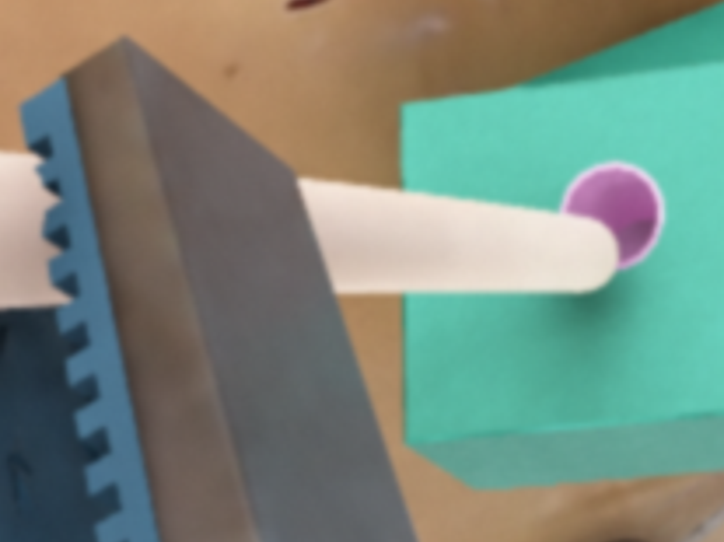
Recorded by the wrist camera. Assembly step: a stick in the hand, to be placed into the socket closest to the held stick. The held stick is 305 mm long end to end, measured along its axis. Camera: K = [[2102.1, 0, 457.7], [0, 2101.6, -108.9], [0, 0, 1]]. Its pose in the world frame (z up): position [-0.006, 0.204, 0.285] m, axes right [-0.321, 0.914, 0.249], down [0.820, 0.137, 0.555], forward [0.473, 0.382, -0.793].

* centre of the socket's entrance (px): [610, 216]
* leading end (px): [582, 254]
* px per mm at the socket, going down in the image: 6.3
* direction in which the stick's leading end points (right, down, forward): [0.30, 0.15, 0.94]
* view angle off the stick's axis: 13.9°
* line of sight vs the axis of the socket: 21.6°
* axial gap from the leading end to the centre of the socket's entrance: 11.0 mm
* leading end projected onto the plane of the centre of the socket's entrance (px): [600, 274]

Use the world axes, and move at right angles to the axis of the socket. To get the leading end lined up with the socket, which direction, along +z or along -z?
-z

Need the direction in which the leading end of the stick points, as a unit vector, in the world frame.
[0.48, 0.65, -0.59]

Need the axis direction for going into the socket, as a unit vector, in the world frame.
[0.66, 0.65, -0.37]

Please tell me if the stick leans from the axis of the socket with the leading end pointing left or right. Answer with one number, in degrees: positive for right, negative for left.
1.0

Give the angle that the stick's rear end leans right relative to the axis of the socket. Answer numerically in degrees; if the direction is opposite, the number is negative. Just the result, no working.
-1.0

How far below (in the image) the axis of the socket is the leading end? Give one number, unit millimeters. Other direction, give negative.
8.9

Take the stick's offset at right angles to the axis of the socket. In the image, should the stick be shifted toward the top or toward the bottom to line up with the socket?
Toward the top

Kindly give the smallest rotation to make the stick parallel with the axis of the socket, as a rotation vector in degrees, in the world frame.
[8, -12, -7]

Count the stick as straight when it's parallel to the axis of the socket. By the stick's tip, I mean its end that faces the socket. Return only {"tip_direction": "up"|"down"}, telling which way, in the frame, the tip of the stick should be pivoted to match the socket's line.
{"tip_direction": "down"}

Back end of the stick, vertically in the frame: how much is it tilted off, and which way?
16.6°, down
